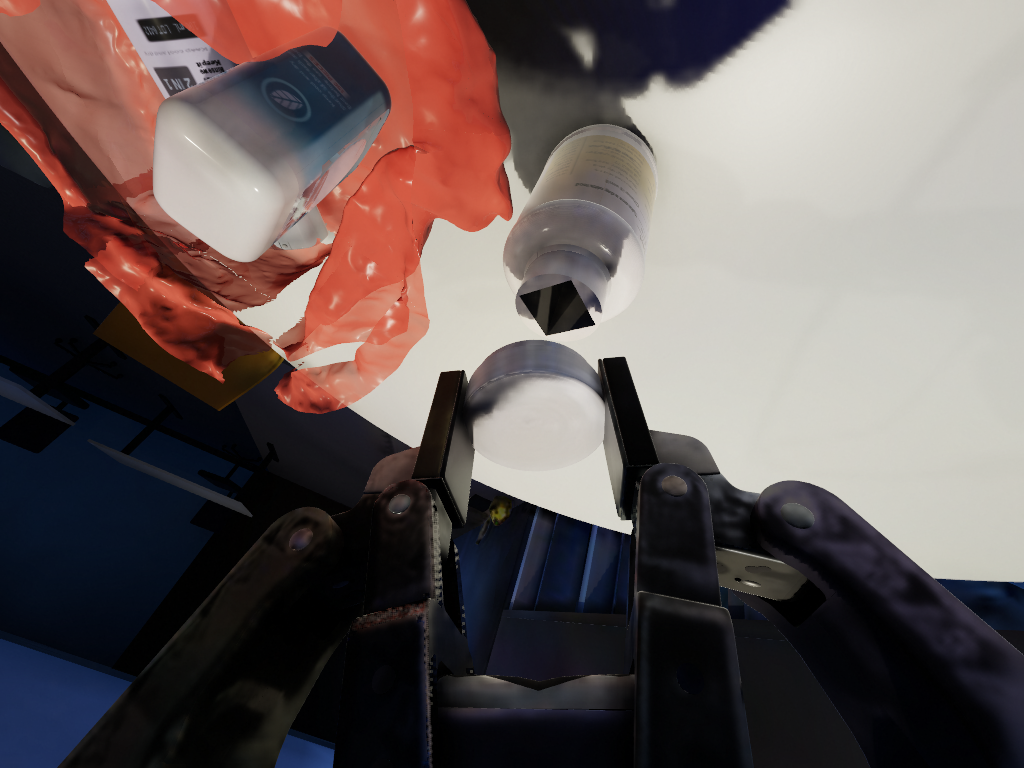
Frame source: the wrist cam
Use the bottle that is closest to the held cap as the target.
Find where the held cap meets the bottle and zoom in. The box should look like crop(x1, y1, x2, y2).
crop(420, 200, 700, 480)
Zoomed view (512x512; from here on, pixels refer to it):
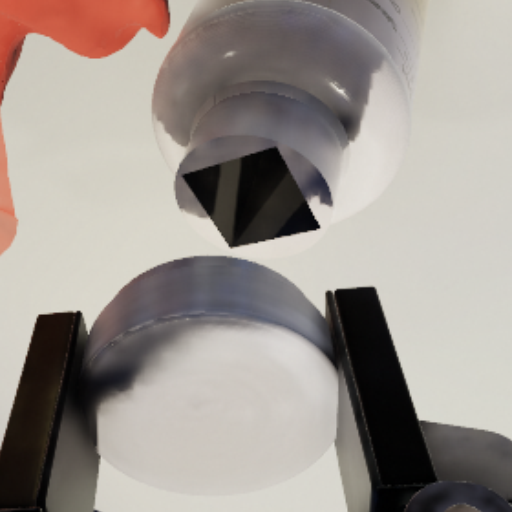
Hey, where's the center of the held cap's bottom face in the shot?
(209,346)
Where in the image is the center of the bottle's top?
(251,202)
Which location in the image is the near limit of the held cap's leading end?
(231,256)
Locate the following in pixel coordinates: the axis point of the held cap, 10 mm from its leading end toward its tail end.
(209,390)
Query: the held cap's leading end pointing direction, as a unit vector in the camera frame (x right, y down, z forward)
[0.04, -0.66, 0.75]
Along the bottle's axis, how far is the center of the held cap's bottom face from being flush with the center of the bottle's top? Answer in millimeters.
37.6 mm
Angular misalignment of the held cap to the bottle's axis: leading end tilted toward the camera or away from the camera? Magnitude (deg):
16° away
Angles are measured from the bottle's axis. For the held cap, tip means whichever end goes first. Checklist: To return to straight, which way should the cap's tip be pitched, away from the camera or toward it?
The tip should be pitched 16° toward the camera.
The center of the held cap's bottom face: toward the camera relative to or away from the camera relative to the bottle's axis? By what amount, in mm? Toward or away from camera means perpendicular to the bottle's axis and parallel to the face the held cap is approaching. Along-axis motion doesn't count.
2.6 mm toward
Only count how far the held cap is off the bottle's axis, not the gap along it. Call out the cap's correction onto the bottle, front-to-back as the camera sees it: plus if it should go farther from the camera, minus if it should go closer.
+2.6 mm
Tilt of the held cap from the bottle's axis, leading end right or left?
Left
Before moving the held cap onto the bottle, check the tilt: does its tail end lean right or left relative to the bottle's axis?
Right
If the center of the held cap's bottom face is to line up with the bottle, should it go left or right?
Left
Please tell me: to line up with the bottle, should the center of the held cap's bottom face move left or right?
Left
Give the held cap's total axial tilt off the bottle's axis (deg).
20
